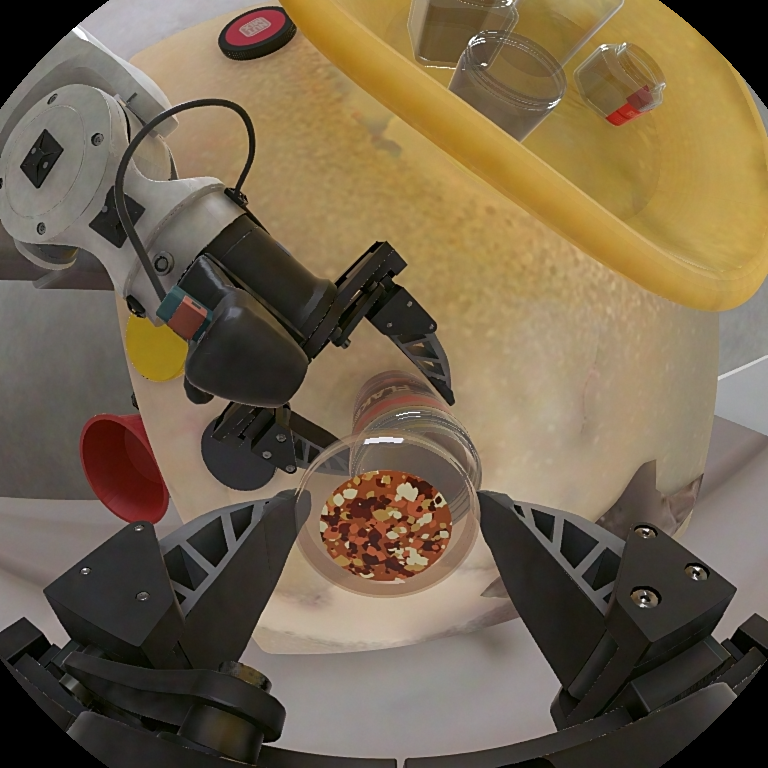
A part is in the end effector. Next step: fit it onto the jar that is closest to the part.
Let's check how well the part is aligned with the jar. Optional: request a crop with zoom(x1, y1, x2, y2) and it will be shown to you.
zoom(200, 350, 590, 740)
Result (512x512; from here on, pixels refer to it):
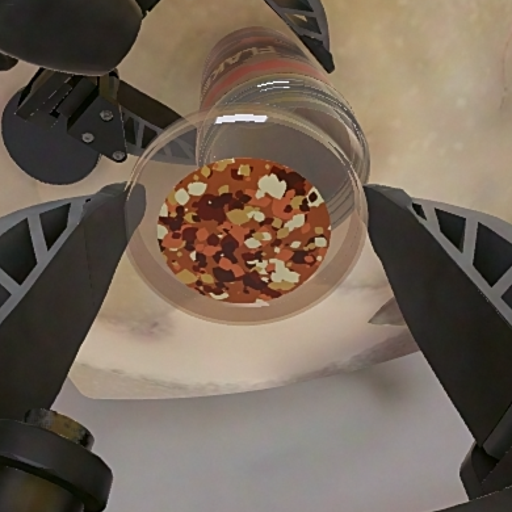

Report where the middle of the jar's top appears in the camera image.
[289, 182]

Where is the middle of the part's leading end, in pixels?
[243, 215]

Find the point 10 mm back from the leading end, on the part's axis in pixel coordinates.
[244, 233]

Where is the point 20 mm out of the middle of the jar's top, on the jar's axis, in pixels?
[300, 215]

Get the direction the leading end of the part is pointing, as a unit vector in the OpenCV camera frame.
[0.00, -0.09, 1.00]

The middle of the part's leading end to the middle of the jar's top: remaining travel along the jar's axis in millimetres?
24.9 mm

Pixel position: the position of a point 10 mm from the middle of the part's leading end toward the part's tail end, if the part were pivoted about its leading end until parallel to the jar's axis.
[246, 237]

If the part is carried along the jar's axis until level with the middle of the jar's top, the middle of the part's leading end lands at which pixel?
[238, 172]

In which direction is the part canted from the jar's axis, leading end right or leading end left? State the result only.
right

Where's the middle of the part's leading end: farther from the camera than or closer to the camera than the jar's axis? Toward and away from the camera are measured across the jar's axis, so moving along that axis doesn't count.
closer

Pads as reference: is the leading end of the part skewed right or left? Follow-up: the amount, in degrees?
0 degrees

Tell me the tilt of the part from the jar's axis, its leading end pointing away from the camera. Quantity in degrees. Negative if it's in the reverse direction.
7

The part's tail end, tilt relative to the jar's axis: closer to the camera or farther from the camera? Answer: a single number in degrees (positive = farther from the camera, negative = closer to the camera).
-7
